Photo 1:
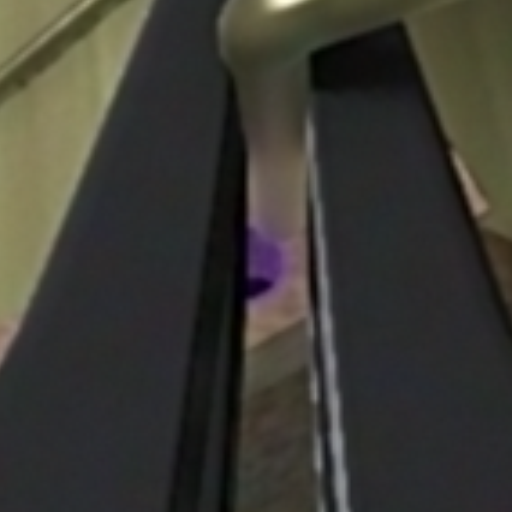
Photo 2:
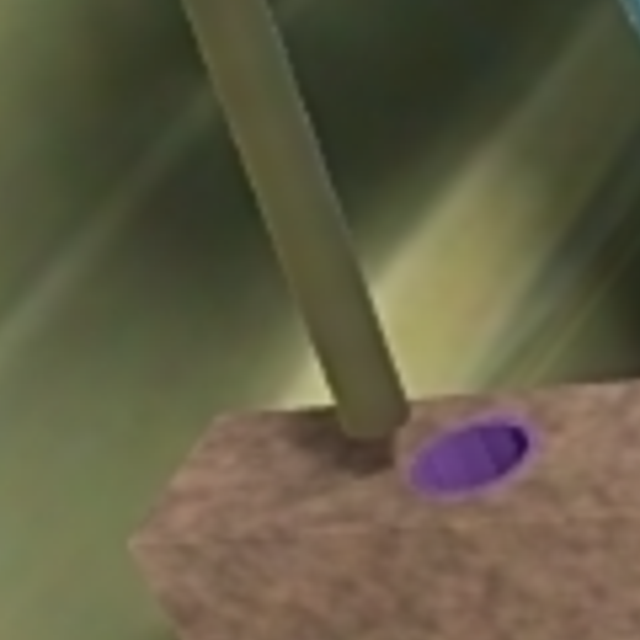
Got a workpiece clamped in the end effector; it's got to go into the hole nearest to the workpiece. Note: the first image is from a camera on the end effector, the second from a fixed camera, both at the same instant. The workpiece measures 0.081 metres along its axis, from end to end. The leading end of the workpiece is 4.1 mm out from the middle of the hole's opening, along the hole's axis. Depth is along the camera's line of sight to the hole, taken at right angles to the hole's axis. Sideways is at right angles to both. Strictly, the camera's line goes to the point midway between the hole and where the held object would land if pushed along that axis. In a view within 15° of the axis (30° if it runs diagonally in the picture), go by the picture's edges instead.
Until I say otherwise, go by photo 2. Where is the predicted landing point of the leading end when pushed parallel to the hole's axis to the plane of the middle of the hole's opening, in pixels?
(401, 472)

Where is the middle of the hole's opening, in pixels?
(474, 456)

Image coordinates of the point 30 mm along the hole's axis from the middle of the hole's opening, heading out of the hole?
(297, 28)

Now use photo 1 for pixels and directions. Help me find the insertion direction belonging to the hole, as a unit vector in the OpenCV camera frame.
[0.03, 0.34, 0.94]

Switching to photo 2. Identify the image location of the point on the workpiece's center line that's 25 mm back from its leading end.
(239, 51)

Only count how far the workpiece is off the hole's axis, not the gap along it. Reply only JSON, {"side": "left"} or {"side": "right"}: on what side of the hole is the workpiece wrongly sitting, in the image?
{"side": "left"}

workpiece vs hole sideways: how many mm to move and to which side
4.7 mm, right

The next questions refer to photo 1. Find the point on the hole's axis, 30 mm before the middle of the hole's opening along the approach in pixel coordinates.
(227, 195)

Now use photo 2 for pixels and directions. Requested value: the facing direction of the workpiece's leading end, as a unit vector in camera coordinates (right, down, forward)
[0.20, 0.79, 0.57]

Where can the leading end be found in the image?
(378, 421)

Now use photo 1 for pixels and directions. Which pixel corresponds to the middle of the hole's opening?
(243, 263)

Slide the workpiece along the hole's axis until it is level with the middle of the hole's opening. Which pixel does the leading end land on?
(282, 227)

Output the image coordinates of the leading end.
(281, 218)
